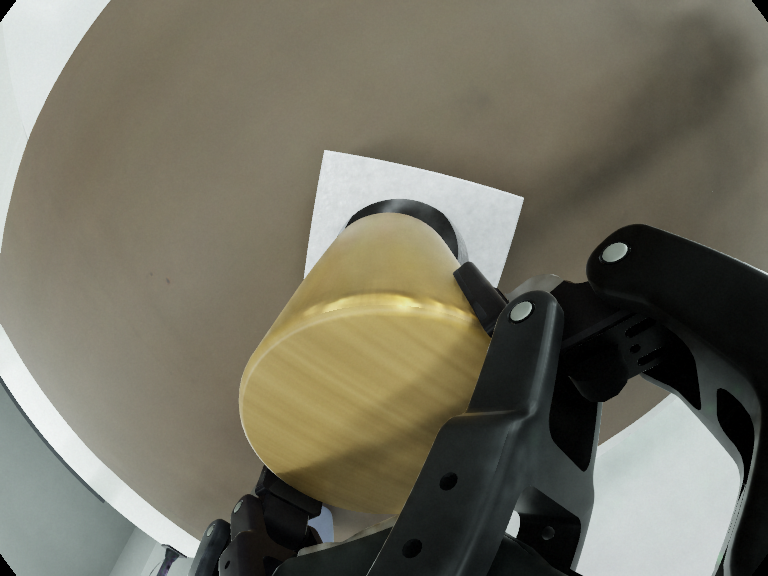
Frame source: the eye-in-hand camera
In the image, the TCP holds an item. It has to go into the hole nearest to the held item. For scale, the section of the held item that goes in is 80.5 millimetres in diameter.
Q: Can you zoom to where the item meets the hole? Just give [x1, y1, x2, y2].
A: [240, 70, 690, 520]
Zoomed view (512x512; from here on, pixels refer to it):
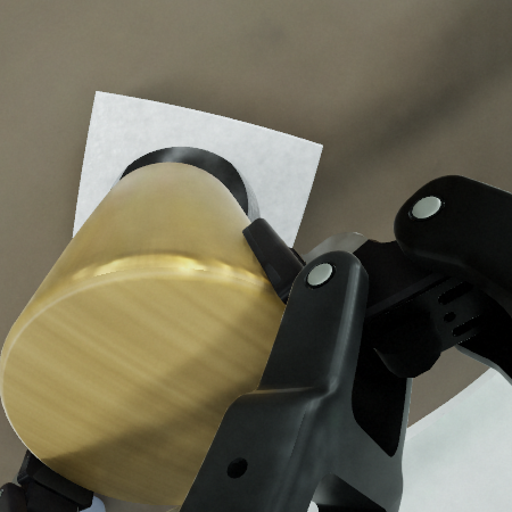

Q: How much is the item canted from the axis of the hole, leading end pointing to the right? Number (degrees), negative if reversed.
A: -1

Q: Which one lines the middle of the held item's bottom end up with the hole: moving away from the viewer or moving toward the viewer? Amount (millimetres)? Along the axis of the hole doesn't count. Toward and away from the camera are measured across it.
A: toward, 5.0 mm

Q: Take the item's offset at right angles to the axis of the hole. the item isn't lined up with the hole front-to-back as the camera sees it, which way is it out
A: back, away from the camera
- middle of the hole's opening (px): [182, 225]
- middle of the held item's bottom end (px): [169, 234]
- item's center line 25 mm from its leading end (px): [169, 251]
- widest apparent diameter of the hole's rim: 157 px
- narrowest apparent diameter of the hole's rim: 148 px
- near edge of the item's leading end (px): [170, 161]
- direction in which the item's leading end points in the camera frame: [0.02, -0.36, 0.93]
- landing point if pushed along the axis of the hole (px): [170, 233]
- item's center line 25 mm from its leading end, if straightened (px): [168, 251]
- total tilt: 1°
